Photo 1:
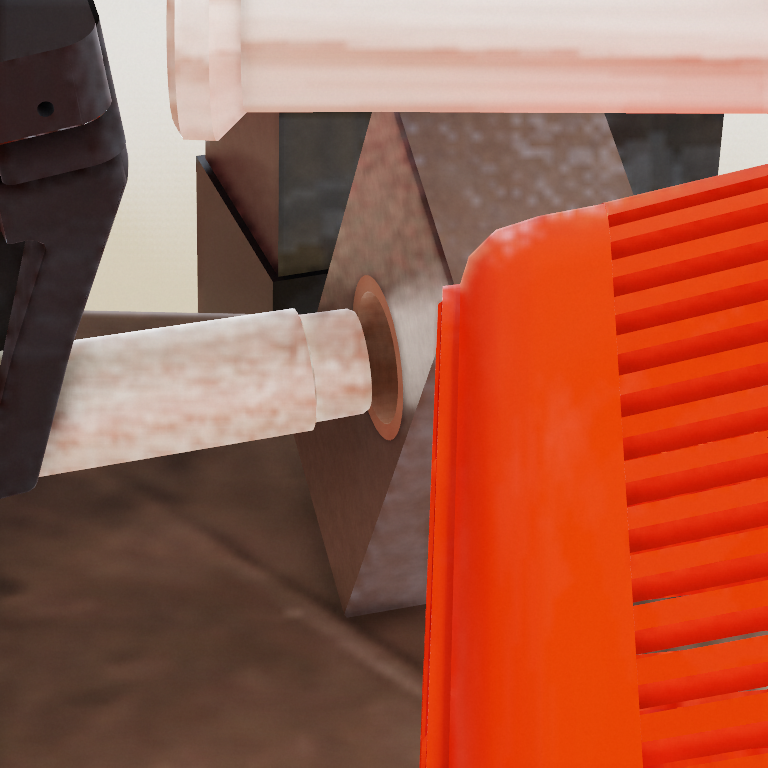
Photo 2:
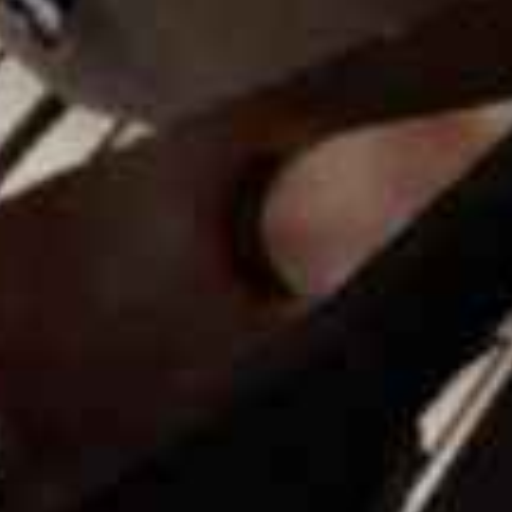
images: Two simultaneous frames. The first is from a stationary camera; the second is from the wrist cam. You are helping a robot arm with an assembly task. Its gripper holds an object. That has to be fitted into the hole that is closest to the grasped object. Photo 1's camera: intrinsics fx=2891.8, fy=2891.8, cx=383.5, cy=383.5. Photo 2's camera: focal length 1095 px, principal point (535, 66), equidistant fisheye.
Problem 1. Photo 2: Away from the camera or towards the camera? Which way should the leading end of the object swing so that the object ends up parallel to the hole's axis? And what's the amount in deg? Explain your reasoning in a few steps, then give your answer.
If it were straight, the object would be seen about 21° from end-on
It's seen about 27° from end-on
Its rear end leans 27 - 21 = 6° away from the camera, so its leading end points towards the camera
So: away, 6°
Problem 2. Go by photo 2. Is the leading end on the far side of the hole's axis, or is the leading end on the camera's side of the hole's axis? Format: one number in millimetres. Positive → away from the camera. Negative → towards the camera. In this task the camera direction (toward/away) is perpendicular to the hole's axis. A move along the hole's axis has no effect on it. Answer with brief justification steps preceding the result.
Photo 2: leading end at (328, 224), hole at (307, 223)
Photo 1: leading end at (360, 360), hole at (377, 357)
Let g be the gap along the axis, d the offset away from photo 2's camera, and s the offset downward in photo 2
s ≈ 0.2 mm
In photo 2 it looks 2.6 mm out along the axis: 0.35 g + 0.94 d = 2.6
In photo 1 it looks 3.0 mm out along the axis: 0.96 g + 0.27 d + 0.02 s = 3.0
Solving: g = 2.6 mm, d = 1.8 mm
So: +1.8
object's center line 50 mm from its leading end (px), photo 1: (84, 403)
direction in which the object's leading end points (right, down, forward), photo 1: [0.97, -0.16, 0.18]
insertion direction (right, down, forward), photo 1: [0.95, -0.14, 0.27]
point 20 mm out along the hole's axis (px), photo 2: (369, 222)
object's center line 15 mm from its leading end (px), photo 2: (386, 223)
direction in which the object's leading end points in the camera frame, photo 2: [-0.61, 0.13, 0.78]
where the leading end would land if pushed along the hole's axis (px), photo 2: (320, 224)
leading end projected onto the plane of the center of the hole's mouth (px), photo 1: (374, 358)
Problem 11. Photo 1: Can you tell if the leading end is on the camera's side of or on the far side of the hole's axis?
far side
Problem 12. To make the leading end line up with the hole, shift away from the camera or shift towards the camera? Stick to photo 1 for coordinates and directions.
towards
